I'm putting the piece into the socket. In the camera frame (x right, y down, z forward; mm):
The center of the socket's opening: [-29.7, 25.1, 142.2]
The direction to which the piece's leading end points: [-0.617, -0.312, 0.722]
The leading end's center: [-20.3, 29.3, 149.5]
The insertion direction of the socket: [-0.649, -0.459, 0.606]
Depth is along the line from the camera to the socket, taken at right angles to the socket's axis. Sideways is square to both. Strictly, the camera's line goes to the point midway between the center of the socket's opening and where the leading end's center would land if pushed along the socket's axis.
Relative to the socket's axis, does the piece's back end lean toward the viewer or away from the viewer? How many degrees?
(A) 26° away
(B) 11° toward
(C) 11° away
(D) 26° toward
B
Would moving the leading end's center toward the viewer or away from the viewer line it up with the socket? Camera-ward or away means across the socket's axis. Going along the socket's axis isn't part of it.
toward
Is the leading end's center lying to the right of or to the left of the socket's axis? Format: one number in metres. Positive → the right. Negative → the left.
0.0056
